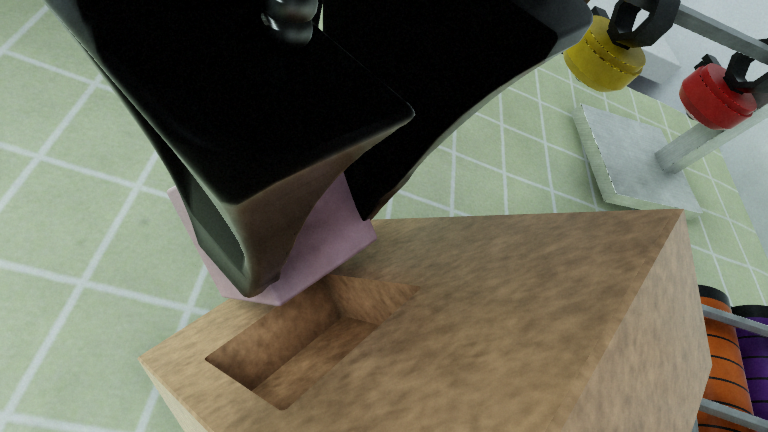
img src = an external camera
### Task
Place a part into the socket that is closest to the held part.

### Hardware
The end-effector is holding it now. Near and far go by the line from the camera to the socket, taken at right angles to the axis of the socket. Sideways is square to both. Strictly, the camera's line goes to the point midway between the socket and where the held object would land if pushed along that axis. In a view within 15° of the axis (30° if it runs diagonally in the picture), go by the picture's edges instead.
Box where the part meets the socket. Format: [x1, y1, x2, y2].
[190, 82, 540, 432]
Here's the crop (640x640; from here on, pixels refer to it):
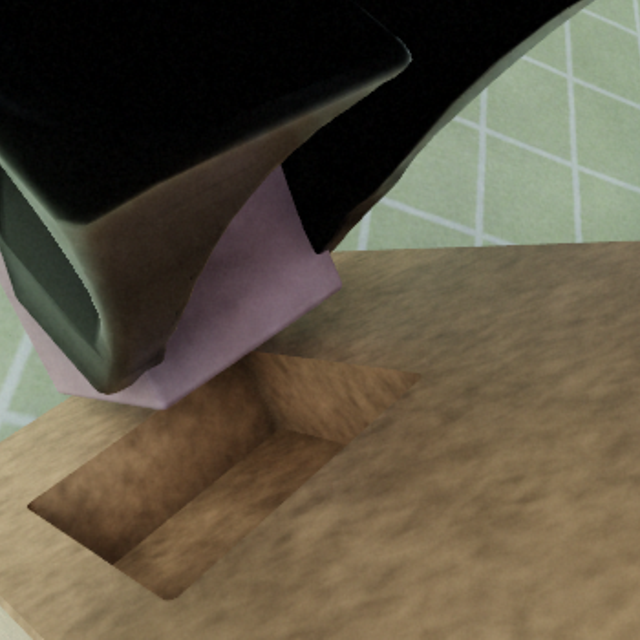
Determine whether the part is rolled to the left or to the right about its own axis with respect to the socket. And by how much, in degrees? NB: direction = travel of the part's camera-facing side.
1° right
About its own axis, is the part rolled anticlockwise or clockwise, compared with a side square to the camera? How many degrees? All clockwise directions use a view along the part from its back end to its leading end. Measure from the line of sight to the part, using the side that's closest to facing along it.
26° anticlockwise
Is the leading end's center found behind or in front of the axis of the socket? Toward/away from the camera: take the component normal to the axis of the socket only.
Behind
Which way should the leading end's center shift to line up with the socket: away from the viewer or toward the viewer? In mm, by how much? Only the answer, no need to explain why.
24.2 mm toward
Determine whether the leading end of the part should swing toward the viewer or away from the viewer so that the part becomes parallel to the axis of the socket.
Away
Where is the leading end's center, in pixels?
[199, 343]
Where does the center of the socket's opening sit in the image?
[217, 442]
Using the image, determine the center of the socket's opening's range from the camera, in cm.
10.2 cm
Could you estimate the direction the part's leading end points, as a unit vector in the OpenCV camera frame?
[0.37, 0.90, 0.22]
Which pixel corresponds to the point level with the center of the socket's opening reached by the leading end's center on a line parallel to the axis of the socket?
[212, 370]
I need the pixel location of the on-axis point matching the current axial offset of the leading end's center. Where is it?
[201, 409]
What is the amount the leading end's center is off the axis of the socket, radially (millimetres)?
24.4
